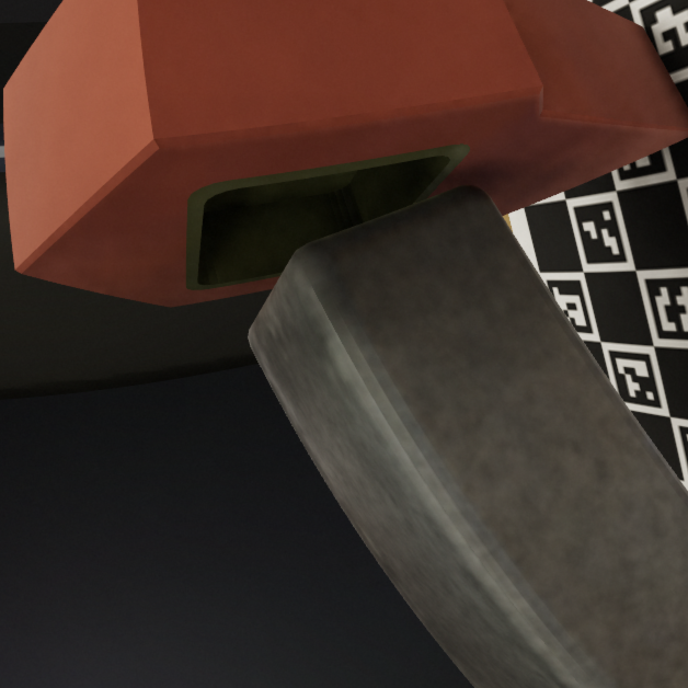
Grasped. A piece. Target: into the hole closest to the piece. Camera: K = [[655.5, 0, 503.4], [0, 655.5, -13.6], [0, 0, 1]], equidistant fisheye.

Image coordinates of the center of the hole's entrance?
(306, 233)
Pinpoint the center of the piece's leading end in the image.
(346, 262)
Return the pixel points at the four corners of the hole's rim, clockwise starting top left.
(205, 193), (460, 150), (367, 254), (196, 288)
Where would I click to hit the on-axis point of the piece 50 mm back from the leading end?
(531, 557)
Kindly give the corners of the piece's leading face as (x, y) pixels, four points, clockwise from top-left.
(288, 243), (481, 171), (381, 273), (241, 328)
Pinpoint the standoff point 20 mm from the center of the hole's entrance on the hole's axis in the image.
(351, 367)
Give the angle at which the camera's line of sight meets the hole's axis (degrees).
75 degrees
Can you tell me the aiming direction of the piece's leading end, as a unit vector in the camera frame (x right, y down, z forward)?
[-0.52, -0.75, 0.41]
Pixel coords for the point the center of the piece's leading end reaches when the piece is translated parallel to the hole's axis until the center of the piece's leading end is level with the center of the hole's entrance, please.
(335, 228)
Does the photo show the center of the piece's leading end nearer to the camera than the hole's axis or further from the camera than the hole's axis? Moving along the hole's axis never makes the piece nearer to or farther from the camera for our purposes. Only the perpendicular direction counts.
Further
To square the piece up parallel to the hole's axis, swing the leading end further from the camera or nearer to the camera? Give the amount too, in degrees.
0 degrees
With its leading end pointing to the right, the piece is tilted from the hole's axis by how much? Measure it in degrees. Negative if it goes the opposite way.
-9
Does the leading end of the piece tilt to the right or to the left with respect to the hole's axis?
Left
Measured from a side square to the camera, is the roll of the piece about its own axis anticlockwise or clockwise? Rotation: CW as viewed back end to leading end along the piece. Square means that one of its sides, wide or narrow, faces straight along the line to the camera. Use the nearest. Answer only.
Clockwise
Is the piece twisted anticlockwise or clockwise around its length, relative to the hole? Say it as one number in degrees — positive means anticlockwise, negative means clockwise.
-3
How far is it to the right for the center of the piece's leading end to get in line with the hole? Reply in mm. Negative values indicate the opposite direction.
-4.2
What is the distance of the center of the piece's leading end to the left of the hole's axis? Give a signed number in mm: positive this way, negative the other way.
-4.2
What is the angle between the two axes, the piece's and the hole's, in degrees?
9 degrees
